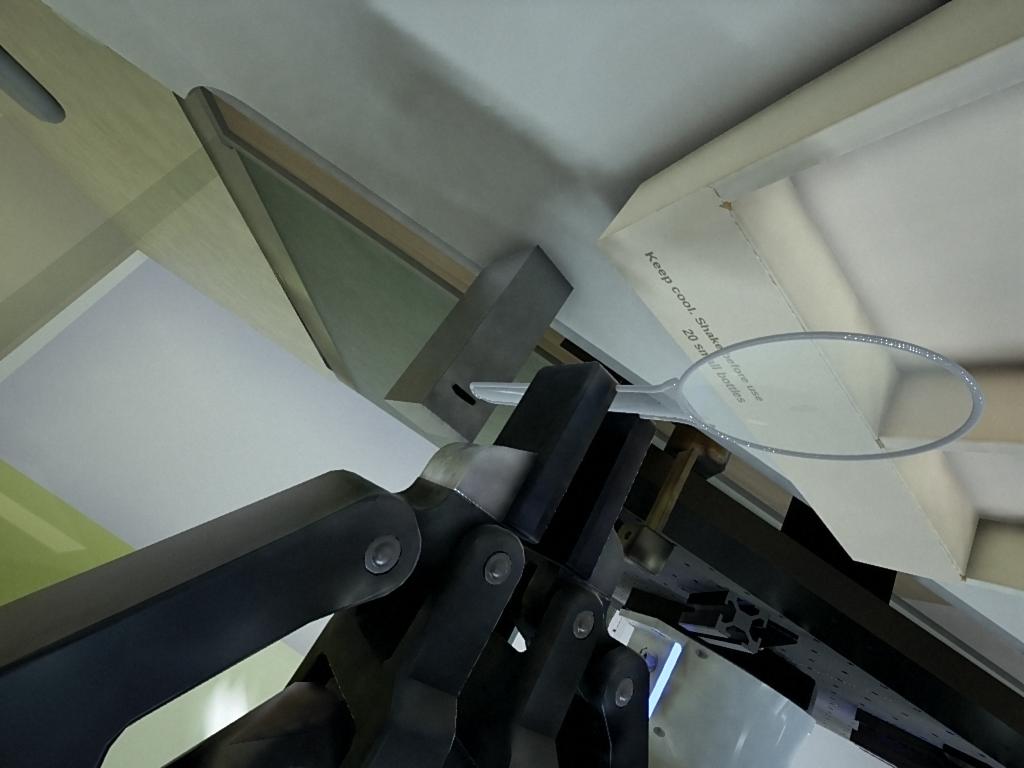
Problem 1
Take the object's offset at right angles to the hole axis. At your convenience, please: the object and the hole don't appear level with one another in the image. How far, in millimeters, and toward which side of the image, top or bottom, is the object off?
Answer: Toward the top, 0.9 mm
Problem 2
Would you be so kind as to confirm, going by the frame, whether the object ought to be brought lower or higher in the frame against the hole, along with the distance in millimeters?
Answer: Lower, 0.9 mm
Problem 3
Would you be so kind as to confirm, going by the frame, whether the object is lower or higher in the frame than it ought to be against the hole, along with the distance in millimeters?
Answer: Higher, 0.9 mm
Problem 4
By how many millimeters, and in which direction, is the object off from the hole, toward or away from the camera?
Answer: 2.6 mm toward the camera
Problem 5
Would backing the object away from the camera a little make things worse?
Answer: No
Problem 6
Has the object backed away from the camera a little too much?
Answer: No
